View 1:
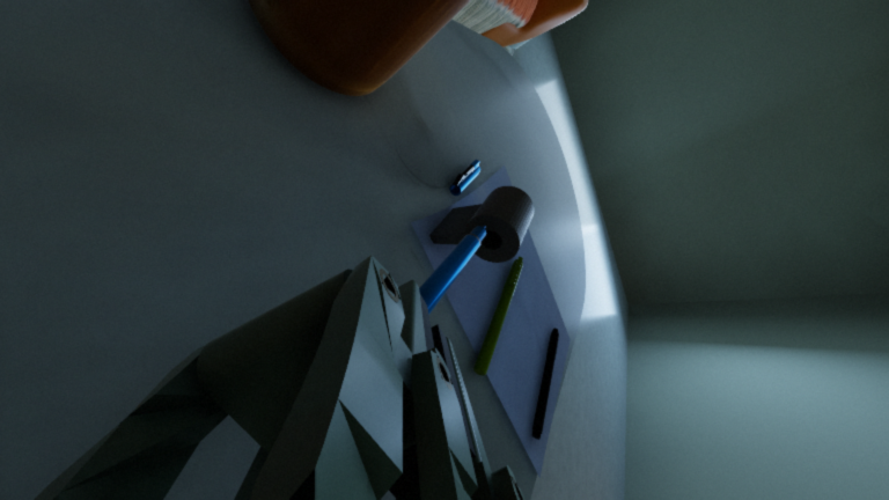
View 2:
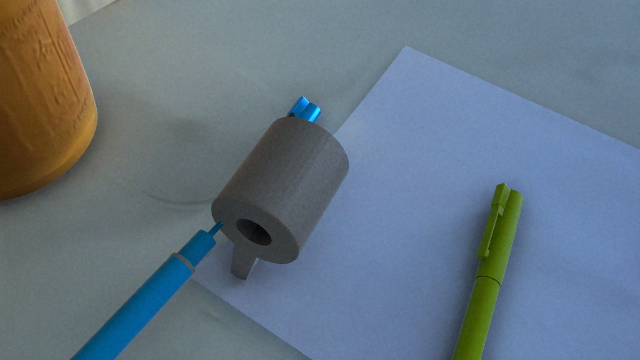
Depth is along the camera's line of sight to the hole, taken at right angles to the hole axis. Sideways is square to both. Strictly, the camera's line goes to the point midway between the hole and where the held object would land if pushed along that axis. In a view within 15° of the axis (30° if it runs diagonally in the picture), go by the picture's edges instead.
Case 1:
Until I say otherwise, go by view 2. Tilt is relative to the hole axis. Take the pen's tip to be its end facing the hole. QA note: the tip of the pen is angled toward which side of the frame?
Right
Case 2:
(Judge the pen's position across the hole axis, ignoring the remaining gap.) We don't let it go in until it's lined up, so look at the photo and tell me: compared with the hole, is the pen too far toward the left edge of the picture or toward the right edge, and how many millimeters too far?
Toward the left edge, 12.8 mm
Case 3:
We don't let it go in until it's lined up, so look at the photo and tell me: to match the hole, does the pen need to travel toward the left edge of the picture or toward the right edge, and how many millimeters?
Toward the right edge, 12.8 mm
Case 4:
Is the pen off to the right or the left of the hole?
It's off to the left.
